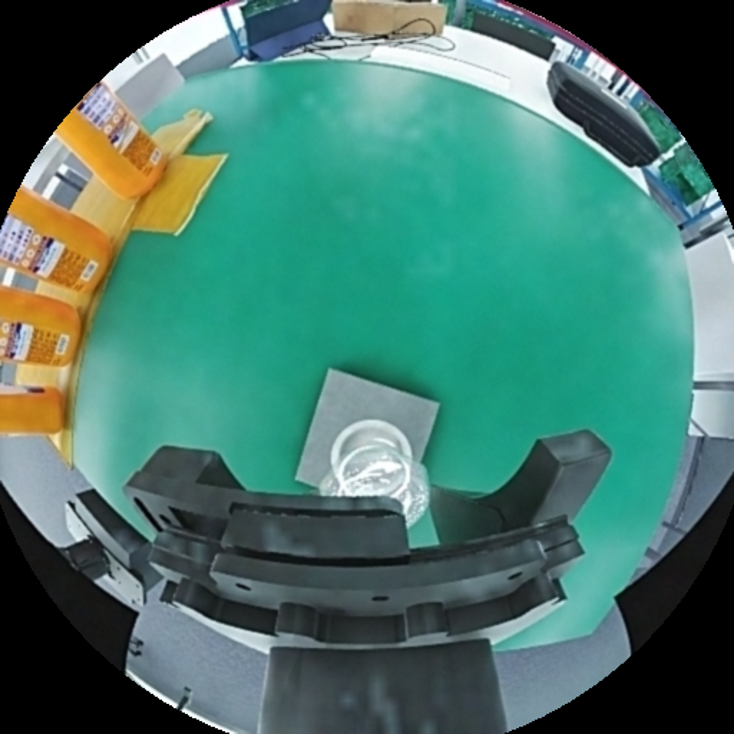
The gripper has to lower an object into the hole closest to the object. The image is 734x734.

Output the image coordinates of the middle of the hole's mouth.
x=371, y=459
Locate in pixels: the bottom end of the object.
x=373, y=464
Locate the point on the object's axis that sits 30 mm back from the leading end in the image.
x=375, y=491
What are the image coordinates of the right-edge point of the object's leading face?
x=403, y=462
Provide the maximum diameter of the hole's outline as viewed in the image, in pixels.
68 px
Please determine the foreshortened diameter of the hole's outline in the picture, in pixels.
64 px
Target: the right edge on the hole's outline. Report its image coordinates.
x=405, y=457
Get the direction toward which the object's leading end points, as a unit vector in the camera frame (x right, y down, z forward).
[-0.02, -0.21, 0.98]
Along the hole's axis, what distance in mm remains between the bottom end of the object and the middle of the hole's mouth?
Can't tell exactly from nearly end-on: roughly 1 to 22 mm. A look from the side would help.
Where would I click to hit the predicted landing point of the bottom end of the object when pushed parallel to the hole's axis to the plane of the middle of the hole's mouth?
x=373, y=462
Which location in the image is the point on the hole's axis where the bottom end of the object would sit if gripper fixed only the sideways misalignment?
x=371, y=461
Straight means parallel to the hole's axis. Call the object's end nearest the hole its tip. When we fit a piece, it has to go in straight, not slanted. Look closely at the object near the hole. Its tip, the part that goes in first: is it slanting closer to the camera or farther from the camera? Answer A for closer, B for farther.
A
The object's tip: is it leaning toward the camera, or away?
toward
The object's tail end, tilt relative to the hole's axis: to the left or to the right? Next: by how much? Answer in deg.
Right, 1°
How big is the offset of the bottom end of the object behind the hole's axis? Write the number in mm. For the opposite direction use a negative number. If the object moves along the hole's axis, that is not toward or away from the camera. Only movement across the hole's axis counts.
2.2
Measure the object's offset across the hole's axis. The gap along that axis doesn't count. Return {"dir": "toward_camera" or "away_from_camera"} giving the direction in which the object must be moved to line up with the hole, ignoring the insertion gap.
{"dir": "toward_camera"}
